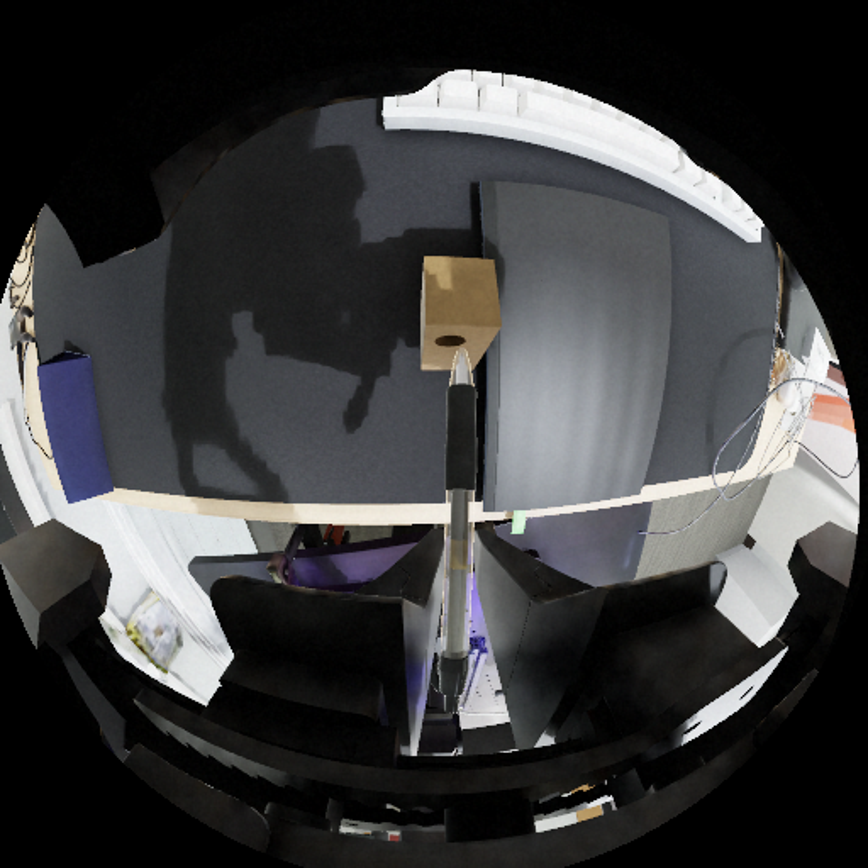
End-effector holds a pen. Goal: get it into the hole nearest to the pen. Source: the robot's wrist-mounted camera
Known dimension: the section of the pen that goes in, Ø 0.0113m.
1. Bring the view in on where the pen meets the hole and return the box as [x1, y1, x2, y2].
[380, 280, 550, 450]
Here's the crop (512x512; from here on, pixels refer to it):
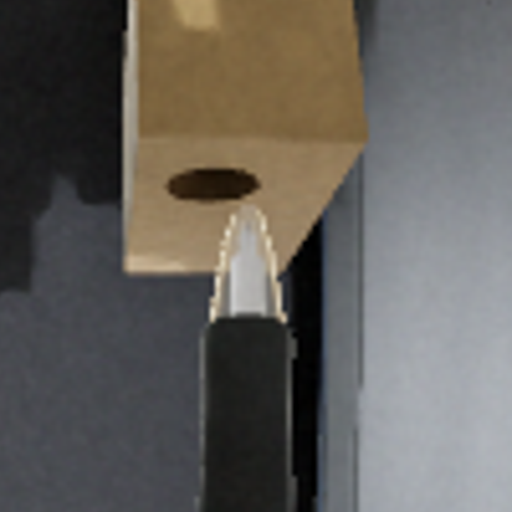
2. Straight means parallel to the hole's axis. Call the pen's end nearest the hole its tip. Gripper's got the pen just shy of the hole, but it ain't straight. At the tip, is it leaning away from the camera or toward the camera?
Away
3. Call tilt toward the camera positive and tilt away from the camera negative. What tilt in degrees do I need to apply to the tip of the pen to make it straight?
+9.9°
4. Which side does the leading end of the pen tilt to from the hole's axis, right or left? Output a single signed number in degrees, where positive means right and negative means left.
2.4
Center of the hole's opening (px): (212, 185)
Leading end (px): (247, 212)
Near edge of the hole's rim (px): (211, 167)
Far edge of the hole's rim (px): (214, 202)
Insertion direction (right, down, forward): [-0.02, -1.00, 0.09]
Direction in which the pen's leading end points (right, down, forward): [0.03, -0.97, 0.25]
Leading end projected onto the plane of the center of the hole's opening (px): (245, 177)
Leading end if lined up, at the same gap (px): (214, 220)
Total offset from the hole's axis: 0.51 cm
